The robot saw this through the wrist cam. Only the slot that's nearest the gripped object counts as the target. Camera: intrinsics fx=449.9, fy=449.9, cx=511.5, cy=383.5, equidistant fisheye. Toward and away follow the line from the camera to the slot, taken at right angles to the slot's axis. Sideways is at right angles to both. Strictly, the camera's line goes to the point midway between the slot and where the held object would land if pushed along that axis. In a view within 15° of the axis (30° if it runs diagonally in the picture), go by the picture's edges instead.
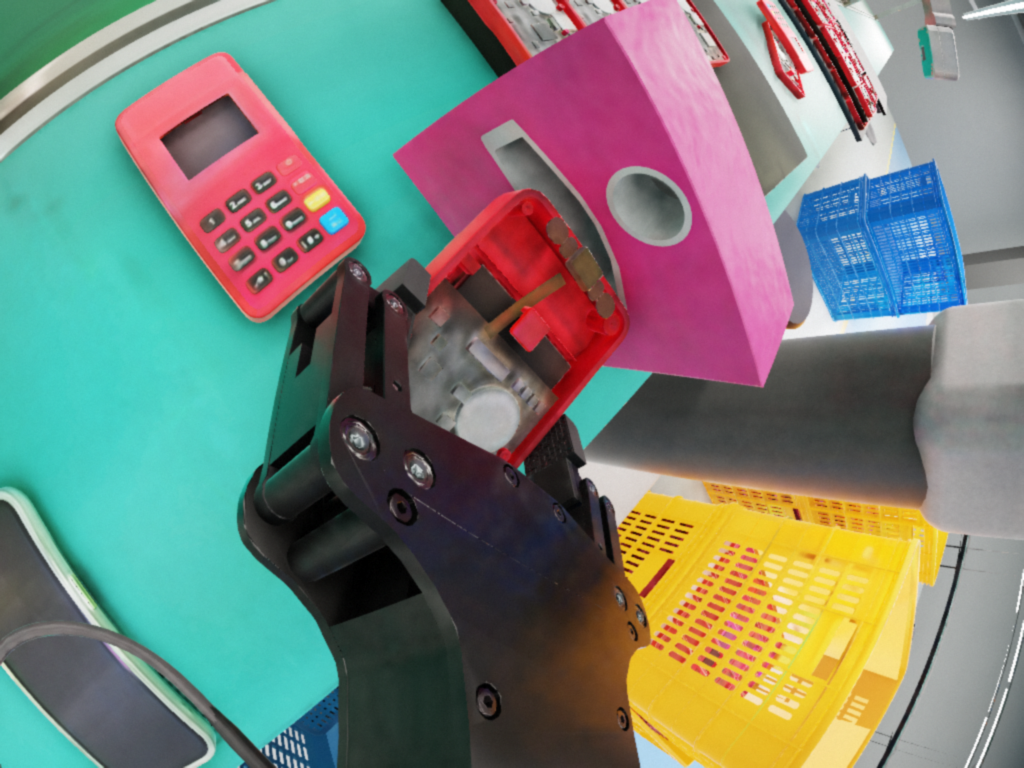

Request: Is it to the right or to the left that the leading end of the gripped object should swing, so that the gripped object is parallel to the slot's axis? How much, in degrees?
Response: 0°
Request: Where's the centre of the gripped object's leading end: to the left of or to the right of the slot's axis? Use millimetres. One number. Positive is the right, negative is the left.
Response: 11.1
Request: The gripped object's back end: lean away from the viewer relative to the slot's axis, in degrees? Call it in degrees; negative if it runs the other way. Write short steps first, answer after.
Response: If it were straight, the gripped object would be seen about 52° from end-on
It's seen about 65° from end-on
Its back end leans 65 - 52 = 13° away from the viewer, so its leading end points toward the viewer
Answer: 13
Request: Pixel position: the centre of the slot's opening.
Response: [566, 222]
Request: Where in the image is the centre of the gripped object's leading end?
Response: [582, 256]
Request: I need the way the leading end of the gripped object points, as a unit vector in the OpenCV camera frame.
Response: [0.64, -0.76, 0.12]
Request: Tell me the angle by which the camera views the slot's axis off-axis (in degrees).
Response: 50°
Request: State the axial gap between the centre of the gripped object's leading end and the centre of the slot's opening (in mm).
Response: 6.3 mm
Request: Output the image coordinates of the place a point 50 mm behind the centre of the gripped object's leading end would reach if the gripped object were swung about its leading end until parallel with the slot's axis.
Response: [485, 371]
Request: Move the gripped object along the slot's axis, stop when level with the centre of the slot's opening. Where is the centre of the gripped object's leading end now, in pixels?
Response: [592, 245]
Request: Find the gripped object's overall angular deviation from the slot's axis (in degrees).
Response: 13°
